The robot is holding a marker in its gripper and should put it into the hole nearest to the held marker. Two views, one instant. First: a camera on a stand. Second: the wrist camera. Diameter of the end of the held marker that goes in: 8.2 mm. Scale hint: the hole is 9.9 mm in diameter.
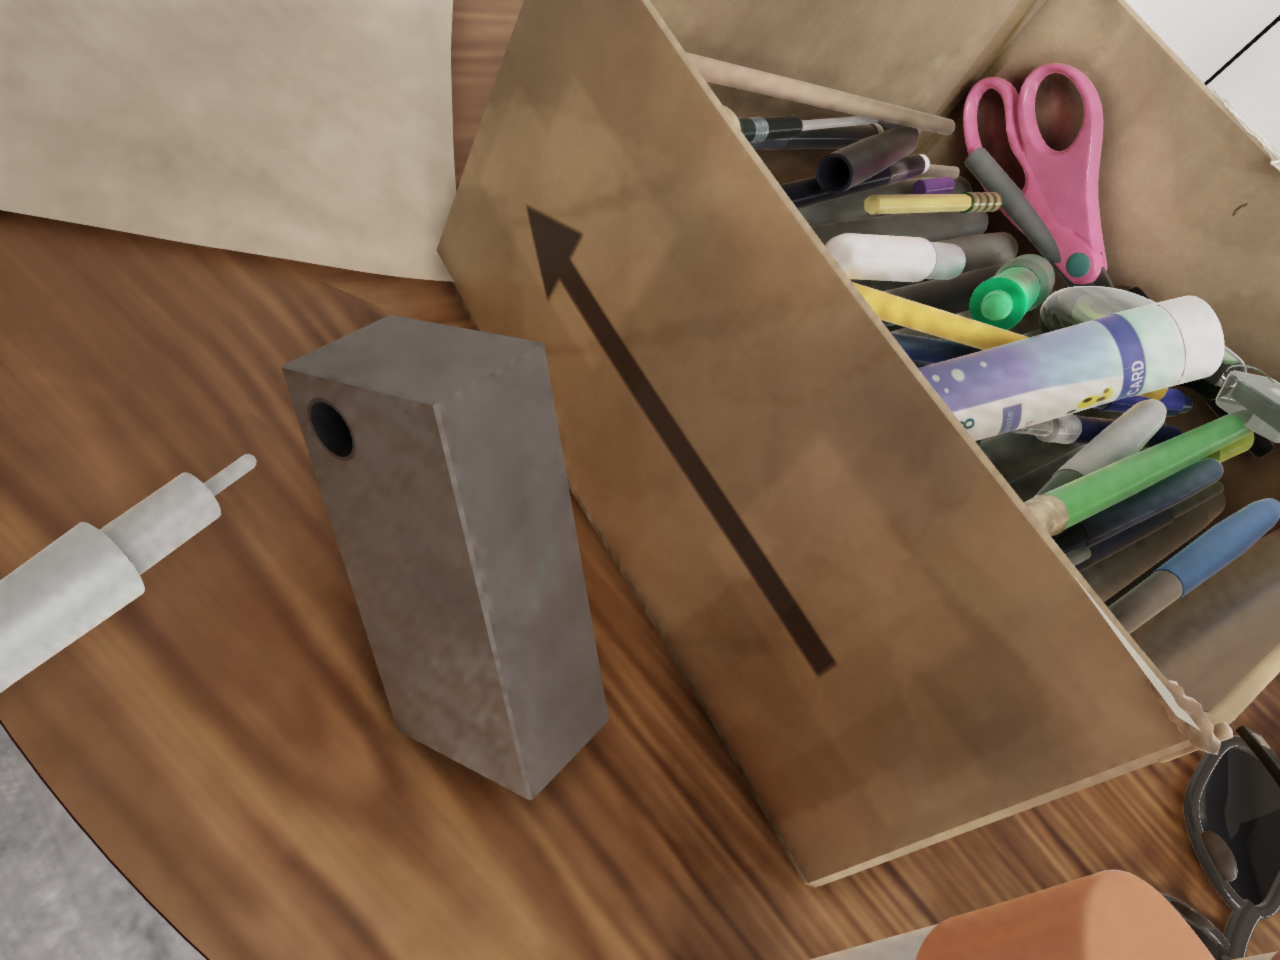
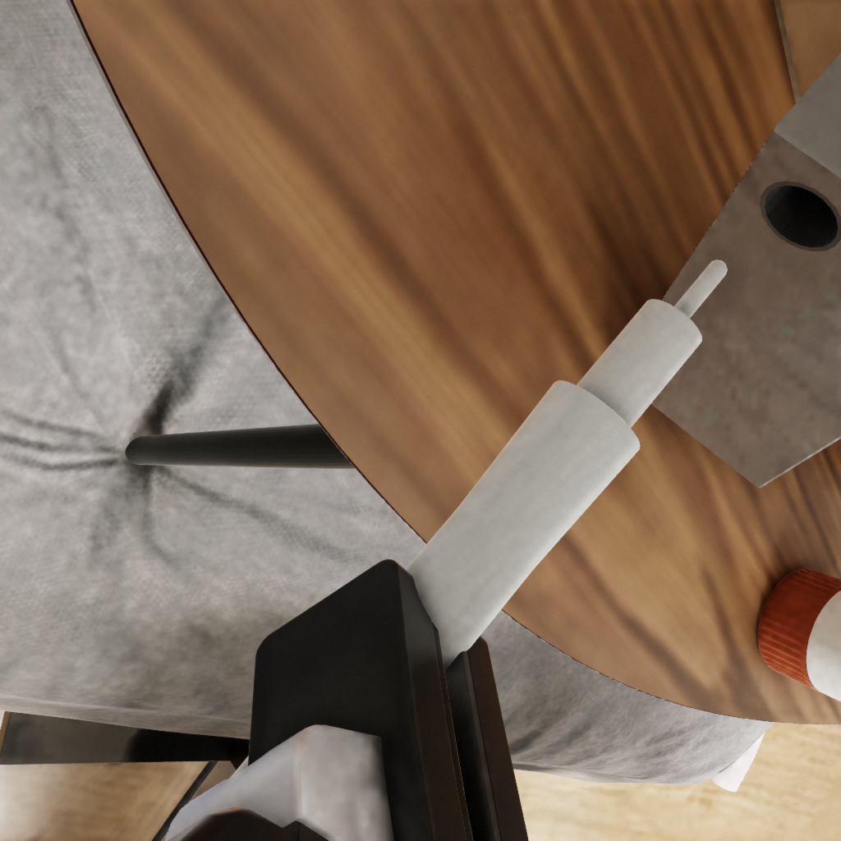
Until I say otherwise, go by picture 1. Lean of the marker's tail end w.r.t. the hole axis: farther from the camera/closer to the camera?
Farther
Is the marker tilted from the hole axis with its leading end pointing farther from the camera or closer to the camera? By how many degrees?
Closer, 2.9 deg
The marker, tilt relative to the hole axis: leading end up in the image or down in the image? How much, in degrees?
Up, 6.9 deg
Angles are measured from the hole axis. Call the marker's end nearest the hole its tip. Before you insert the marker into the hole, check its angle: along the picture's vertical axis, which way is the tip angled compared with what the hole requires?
Up
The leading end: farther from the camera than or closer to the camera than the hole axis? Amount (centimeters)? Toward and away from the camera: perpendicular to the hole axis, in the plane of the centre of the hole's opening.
Farther, 0.32 cm
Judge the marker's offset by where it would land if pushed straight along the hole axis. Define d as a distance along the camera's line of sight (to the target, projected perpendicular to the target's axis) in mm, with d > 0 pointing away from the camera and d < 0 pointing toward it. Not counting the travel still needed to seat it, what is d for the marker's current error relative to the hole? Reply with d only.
3.2
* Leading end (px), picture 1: (254, 457)
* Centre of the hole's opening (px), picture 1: (331, 429)
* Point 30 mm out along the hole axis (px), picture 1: (163, 520)
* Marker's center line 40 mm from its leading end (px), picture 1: (12, 627)
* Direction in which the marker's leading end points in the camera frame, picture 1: [0.55, -0.57, 0.60]
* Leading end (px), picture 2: (722, 262)
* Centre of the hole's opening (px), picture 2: (800, 217)
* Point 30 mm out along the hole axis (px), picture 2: (661, 382)
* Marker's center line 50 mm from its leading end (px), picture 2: (464, 574)
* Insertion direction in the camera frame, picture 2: [0.65, -0.71, 0.26]
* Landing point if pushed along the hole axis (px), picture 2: (777, 199)
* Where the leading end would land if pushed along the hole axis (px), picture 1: (316, 424)
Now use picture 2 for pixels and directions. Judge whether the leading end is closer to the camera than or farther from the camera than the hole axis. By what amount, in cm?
Closer, 0.02 cm
